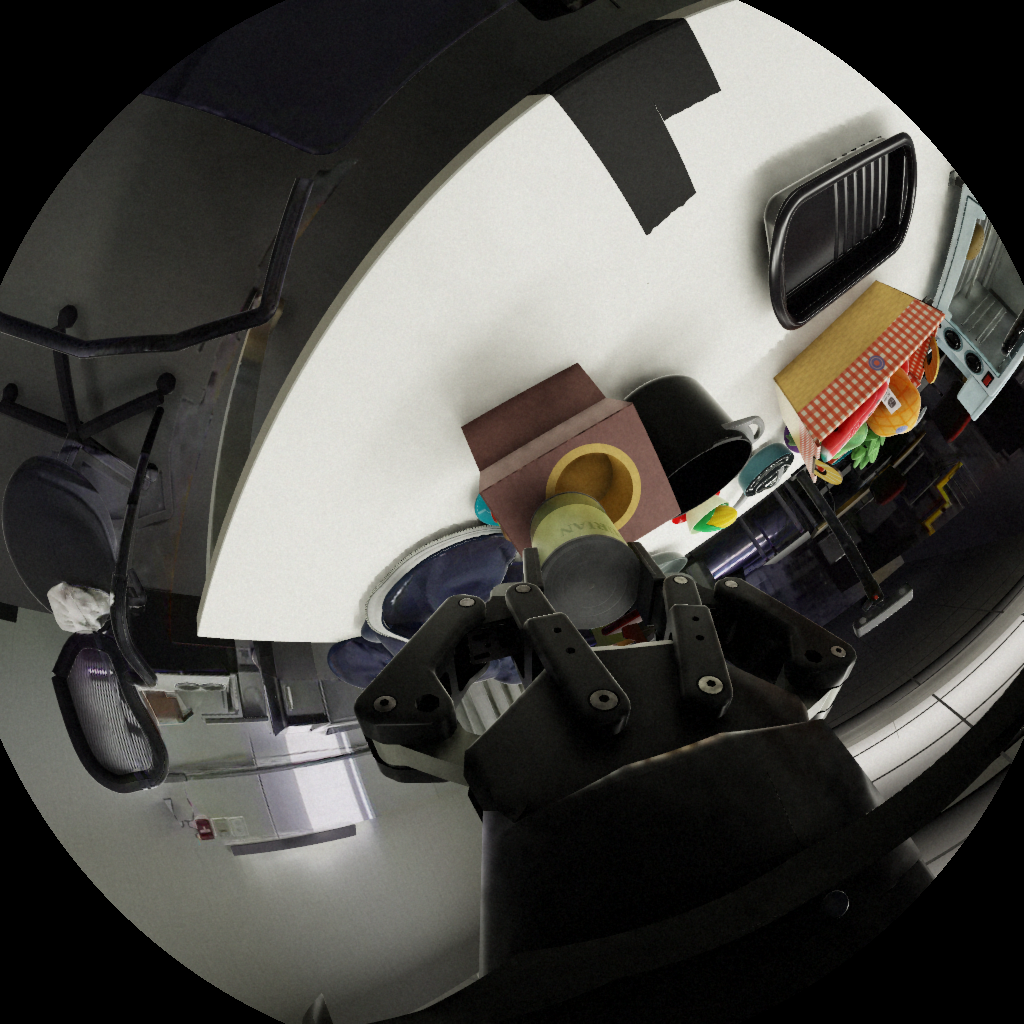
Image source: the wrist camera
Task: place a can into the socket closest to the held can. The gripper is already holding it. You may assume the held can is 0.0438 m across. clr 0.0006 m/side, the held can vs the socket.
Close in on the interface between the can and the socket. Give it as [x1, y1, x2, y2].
[360, 400, 610, 650]
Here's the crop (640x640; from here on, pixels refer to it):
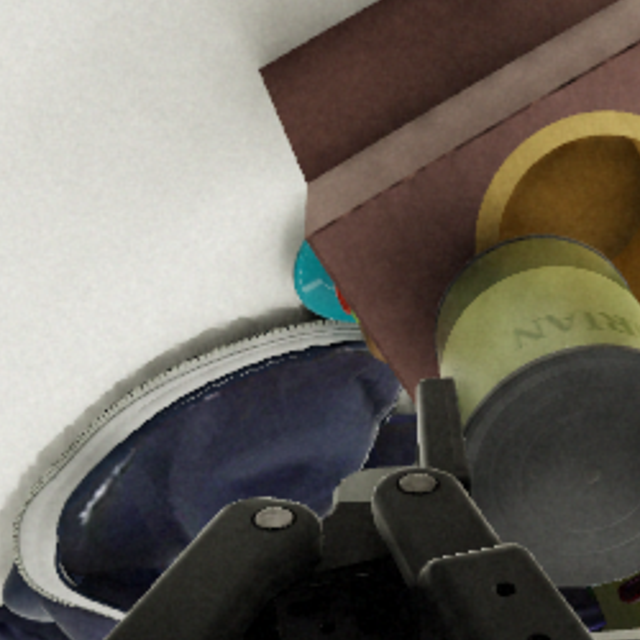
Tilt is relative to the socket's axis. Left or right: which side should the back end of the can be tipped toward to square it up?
Right
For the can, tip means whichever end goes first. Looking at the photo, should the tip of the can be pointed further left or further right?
It should be pointed further left.
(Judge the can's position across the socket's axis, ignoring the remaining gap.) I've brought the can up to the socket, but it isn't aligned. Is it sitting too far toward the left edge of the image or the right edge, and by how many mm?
The left edge, 14.5 mm
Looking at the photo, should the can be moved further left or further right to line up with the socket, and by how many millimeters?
Further right, 14.5 mm
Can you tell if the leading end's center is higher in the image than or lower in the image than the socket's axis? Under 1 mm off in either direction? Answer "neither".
lower
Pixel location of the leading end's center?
x=535, y=331
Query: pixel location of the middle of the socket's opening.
x=601, y=237
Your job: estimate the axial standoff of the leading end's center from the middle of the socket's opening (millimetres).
4.9
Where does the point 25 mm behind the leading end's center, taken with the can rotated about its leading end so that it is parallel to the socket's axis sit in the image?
x=562, y=380
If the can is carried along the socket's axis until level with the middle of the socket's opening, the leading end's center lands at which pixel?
x=531, y=323
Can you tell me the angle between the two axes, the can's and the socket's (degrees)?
3
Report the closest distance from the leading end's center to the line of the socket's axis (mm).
24.0
